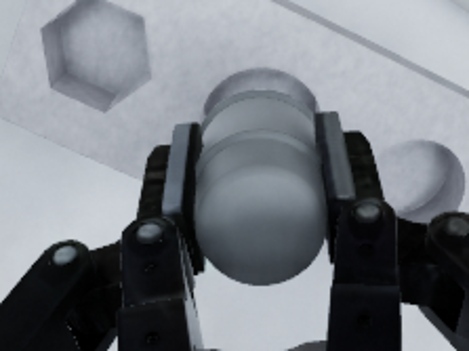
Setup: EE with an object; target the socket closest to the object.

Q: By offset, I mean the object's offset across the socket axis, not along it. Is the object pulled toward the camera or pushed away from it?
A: pulled

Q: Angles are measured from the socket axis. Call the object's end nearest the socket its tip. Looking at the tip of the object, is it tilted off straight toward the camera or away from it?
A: Away
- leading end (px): (260, 155)
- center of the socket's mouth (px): (261, 127)
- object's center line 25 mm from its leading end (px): (261, 174)
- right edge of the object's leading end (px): (327, 151)
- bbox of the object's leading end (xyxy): [193, 89, 327, 219]
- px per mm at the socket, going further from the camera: 2.3
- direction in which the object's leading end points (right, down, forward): [-0.09, -0.13, 0.99]
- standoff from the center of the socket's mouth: 40.9 mm
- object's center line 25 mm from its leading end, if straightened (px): (262, 190)
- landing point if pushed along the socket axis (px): (258, 113)
